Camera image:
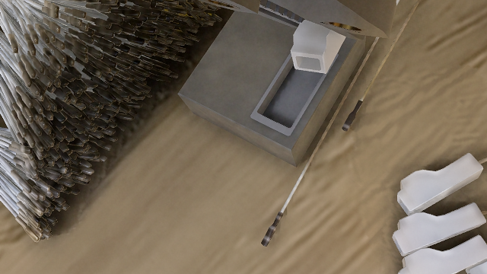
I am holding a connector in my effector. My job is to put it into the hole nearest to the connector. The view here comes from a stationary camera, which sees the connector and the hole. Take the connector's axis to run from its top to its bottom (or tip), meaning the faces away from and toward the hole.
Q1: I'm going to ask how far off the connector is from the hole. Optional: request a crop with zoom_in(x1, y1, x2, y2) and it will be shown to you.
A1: zoom_in(230, 0, 460, 230)
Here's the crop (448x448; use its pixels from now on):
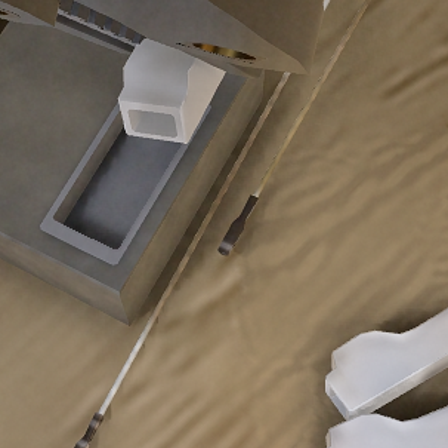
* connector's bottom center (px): [189, 81]
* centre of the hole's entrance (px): [125, 166]
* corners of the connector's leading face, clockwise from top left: [190, 26], [249, 30], [188, 145], [125, 136]
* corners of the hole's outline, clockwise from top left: [133, 88], [199, 114], [117, 250], [51, 218]
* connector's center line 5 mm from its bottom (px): [185, 54]
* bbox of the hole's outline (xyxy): [51, 88, 199, 250]
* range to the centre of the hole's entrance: 14.8 cm
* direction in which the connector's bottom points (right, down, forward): [0.27, 0.62, 0.74]
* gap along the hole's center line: 2.57 cm
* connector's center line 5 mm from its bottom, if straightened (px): [188, 62]
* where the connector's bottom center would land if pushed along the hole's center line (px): [193, 162]
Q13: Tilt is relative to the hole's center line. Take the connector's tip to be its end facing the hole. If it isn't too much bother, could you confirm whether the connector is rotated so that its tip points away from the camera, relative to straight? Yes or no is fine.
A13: No
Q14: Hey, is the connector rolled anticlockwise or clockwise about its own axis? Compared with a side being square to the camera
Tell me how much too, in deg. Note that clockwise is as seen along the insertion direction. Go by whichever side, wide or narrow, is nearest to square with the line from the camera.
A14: clockwise, 26°
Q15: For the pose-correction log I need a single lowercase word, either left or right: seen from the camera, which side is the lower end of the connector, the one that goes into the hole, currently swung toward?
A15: right
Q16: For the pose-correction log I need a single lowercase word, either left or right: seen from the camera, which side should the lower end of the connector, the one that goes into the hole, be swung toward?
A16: left
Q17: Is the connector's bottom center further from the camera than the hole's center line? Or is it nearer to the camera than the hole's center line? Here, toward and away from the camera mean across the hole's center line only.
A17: nearer
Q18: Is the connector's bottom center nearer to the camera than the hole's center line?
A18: yes
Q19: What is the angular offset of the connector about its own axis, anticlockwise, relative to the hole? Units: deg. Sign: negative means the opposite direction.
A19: +8
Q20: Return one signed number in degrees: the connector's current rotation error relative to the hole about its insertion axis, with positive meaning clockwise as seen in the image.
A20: -8
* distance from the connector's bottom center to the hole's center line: 1.25 cm
